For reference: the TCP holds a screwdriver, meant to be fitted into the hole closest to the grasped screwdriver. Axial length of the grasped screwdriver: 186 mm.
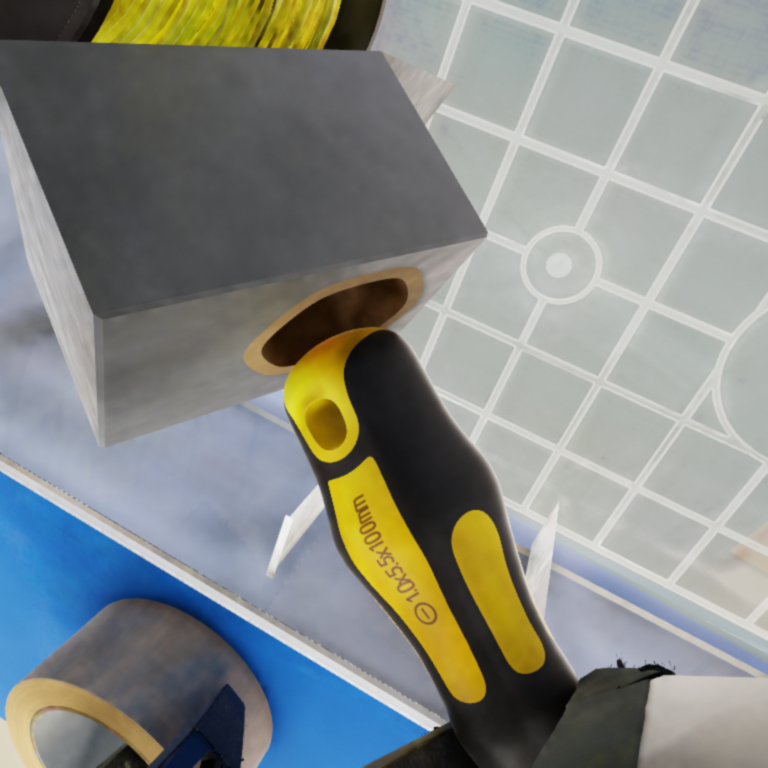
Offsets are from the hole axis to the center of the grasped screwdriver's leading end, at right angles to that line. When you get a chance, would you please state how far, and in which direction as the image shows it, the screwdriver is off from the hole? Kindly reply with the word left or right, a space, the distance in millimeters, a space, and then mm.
left 2.2 mm

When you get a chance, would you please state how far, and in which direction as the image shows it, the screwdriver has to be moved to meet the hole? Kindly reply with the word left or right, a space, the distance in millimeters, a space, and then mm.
right 2.2 mm

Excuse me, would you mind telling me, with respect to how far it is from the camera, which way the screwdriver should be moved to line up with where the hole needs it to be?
Nearer the camera

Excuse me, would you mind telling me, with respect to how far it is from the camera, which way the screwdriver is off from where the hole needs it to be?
Too far from the camera
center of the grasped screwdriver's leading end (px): (331, 343)
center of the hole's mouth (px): (337, 325)
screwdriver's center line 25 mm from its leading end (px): (398, 474)
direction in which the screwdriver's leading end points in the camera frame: [-0.45, -0.87, 0.19]
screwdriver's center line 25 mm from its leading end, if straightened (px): (397, 475)
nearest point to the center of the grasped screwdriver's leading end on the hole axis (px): (339, 329)
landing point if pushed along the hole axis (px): (329, 339)
